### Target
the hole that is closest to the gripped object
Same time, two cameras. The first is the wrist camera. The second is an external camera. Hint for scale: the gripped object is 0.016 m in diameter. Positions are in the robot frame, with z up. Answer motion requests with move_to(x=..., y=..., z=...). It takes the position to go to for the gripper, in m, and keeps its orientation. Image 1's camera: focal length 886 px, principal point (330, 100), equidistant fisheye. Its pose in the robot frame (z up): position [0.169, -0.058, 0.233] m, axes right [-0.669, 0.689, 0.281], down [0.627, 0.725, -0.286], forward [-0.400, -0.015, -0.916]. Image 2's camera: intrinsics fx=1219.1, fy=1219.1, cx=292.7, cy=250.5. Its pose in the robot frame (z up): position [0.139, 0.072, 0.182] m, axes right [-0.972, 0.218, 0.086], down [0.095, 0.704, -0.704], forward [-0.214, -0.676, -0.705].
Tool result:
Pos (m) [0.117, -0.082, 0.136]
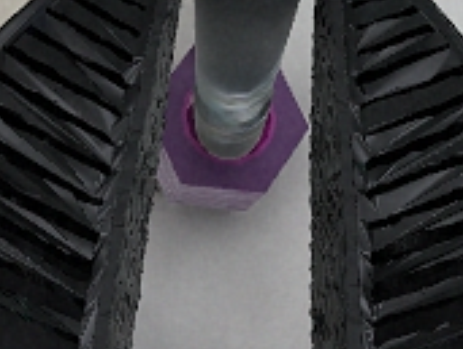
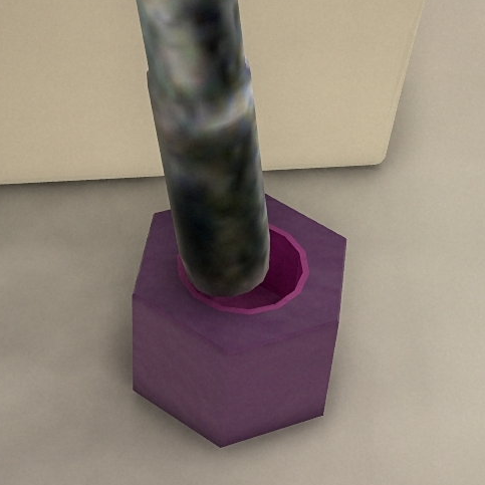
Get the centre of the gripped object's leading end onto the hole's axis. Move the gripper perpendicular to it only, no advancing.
move_to(x=0.114, y=-0.085, z=0.136)
